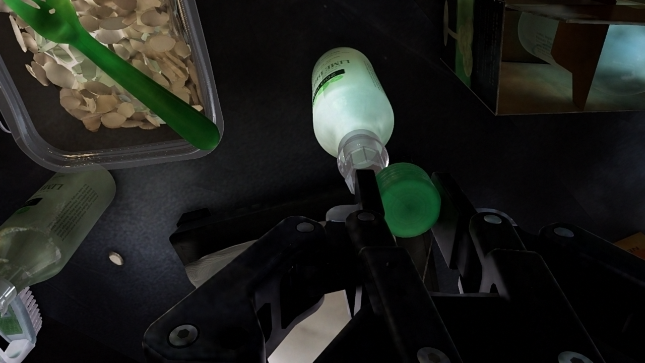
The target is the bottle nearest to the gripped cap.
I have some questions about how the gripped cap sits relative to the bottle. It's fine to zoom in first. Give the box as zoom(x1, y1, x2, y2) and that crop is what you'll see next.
zoom(310, 90, 470, 250)
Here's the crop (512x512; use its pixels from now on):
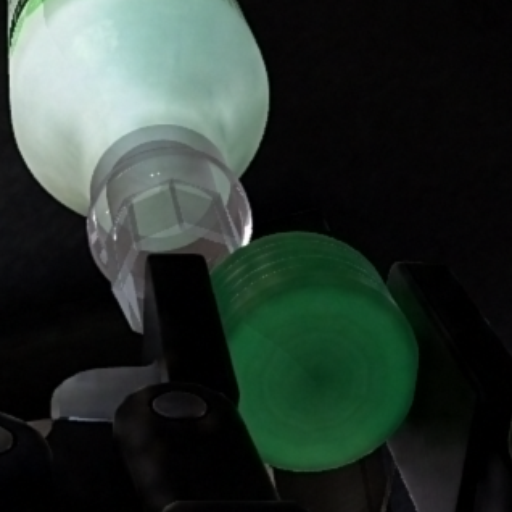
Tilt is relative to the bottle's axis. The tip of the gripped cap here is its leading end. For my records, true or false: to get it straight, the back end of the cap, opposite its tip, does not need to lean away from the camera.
False
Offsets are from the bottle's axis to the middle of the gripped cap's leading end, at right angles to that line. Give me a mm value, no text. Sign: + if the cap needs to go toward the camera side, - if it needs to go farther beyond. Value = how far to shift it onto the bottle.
-2.7
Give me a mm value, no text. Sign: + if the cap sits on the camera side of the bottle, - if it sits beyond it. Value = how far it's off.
2.7
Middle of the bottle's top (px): (183, 285)
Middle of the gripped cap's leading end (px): (287, 321)
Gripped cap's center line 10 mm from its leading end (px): (302, 353)
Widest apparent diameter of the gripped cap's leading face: 198 px
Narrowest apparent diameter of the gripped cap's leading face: 178 px
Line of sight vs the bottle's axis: 31°
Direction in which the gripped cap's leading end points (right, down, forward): [0.00, -0.35, 0.93]
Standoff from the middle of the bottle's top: 20.4 mm
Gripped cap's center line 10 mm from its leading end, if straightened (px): (303, 365)
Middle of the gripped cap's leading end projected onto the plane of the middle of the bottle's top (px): (260, 245)
